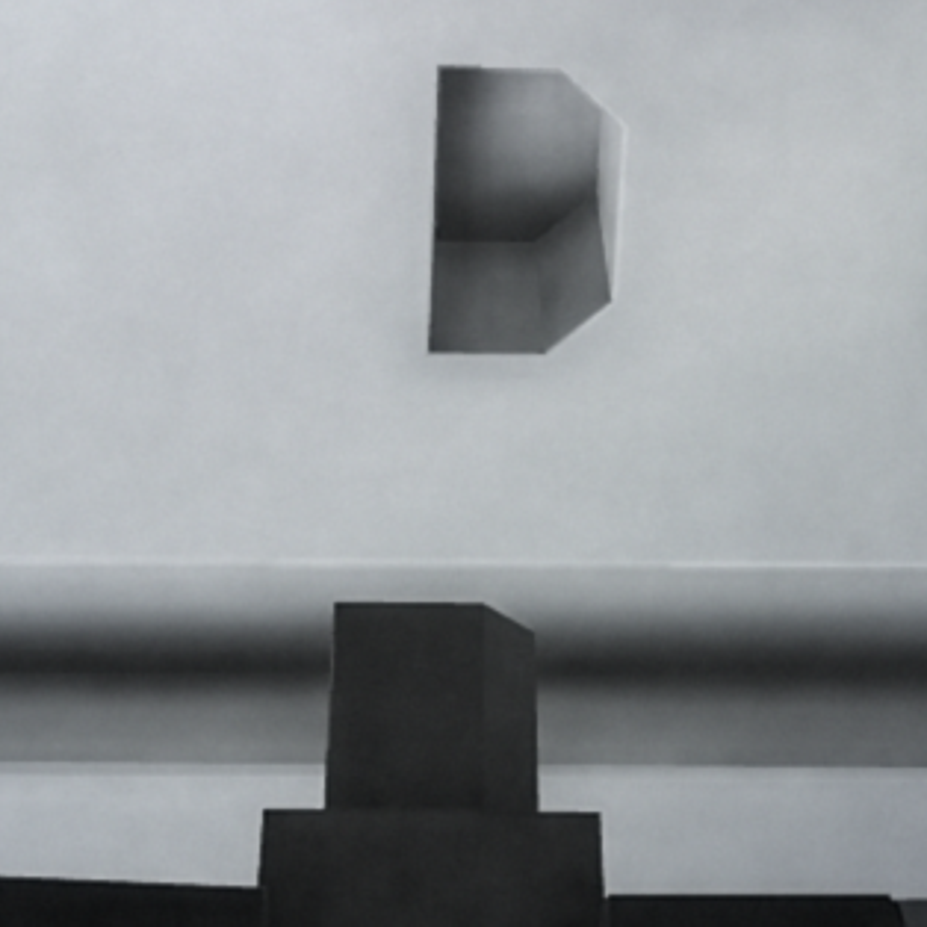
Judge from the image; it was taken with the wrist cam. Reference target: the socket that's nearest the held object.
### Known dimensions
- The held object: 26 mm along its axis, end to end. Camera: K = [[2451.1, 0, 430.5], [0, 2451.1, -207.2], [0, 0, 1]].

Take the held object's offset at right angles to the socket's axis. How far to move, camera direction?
1.4 mm toward the camera.

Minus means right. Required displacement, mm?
-5.5 mm

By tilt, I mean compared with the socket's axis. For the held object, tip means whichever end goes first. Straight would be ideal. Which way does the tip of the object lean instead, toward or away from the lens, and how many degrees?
Toward the lens, 13.3°

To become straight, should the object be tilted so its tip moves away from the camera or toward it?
It should be tilted so its tip moves away from the camera.

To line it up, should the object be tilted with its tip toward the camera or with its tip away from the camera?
Tilt it 13.3° with its tip away from the camera.

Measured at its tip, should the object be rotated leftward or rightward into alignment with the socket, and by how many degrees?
Leftward, 2.4°

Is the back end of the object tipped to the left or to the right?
left
